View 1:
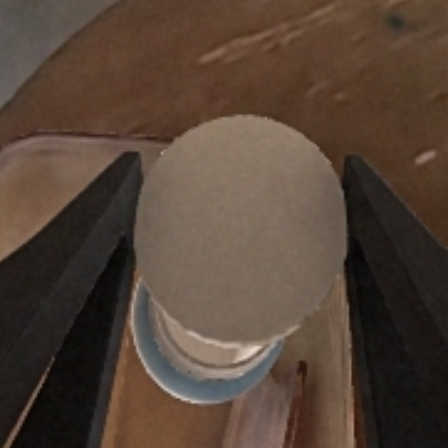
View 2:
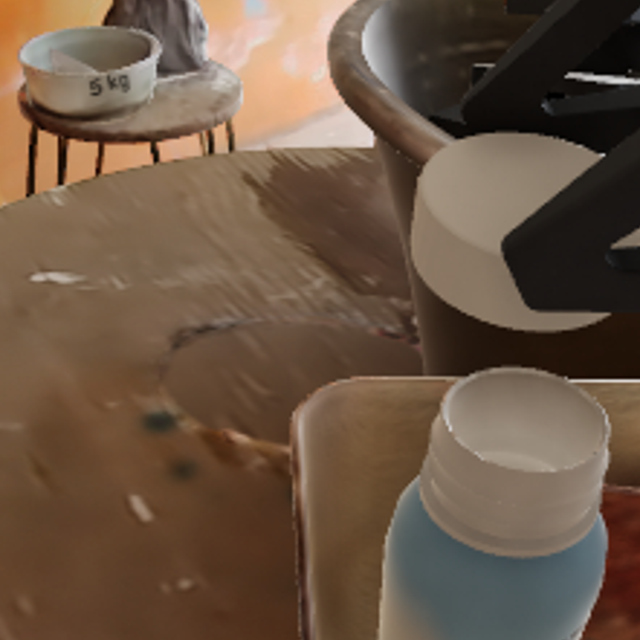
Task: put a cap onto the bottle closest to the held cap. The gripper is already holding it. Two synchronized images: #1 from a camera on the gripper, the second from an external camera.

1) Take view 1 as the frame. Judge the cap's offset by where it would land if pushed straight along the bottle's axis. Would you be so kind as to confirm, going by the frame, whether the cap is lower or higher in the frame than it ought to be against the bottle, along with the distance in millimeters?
Higher, 7 mm
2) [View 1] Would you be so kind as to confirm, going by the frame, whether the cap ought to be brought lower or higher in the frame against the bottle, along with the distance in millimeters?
Lower, 7 mm
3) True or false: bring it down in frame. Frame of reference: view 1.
True
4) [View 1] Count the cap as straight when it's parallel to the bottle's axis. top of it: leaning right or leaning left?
left
